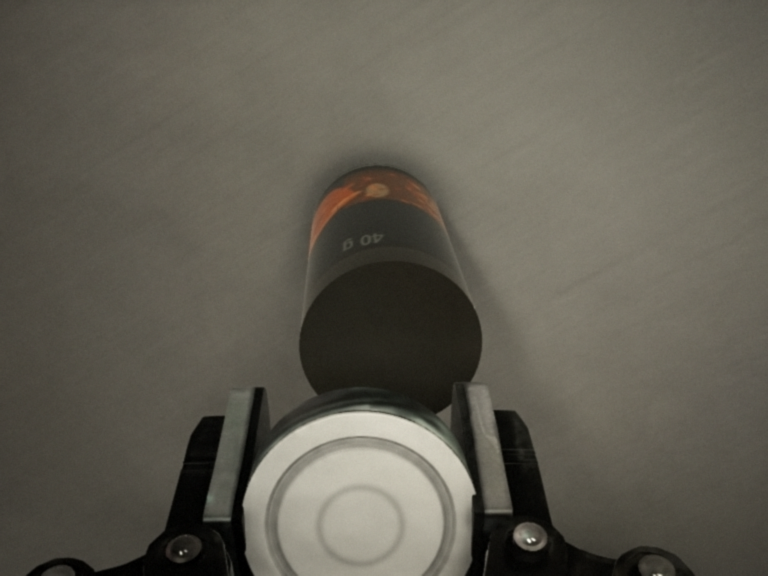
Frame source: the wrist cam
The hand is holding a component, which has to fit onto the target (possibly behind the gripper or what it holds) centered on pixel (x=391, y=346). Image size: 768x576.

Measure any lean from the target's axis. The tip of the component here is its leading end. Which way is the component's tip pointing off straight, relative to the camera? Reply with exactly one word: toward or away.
away
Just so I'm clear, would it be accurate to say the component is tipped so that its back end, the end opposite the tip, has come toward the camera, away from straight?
Yes
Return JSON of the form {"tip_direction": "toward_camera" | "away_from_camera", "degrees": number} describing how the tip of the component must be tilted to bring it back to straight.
{"tip_direction": "toward_camera", "degrees": 10}
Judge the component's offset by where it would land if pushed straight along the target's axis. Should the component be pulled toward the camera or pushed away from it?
pulled
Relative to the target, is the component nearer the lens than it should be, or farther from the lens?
Farther
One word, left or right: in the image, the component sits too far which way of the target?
left
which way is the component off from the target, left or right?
left
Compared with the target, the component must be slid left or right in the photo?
Right
